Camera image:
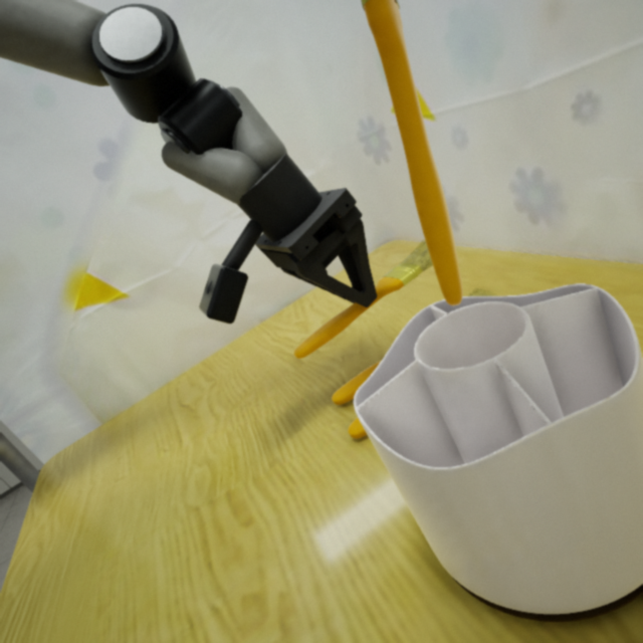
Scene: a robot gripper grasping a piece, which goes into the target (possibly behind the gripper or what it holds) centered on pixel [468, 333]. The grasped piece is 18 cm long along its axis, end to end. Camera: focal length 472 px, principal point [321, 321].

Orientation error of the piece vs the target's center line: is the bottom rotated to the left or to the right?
Left
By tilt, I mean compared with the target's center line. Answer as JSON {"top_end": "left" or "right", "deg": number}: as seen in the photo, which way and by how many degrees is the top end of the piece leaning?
{"top_end": "right", "deg": 7.3}
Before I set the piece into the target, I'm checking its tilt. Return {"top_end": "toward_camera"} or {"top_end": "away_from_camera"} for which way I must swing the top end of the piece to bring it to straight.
{"top_end": "toward_camera"}
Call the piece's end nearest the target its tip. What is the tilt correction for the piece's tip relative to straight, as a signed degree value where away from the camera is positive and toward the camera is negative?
+5.5°
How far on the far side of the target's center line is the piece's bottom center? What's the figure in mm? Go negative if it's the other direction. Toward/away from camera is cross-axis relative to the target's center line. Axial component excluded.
0
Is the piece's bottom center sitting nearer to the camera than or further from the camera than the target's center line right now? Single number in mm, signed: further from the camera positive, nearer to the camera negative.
0
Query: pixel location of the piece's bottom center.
[456, 302]
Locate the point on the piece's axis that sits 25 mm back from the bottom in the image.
[442, 248]
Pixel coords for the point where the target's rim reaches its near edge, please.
[480, 362]
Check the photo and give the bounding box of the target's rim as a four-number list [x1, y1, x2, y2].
[416, 302, 525, 368]
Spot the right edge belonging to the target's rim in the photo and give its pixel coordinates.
[523, 313]
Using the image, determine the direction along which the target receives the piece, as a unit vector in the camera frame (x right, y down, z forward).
[0.44, 0.81, 0.38]
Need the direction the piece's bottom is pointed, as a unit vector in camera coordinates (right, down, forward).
[0.32, 0.89, 0.32]
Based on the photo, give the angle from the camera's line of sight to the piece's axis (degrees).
68.9
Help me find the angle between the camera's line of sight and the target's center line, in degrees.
59.3
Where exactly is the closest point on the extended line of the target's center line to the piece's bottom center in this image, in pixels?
[455, 303]
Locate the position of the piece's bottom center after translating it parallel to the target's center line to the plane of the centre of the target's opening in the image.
[468, 333]
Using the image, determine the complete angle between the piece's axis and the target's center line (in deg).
9.2
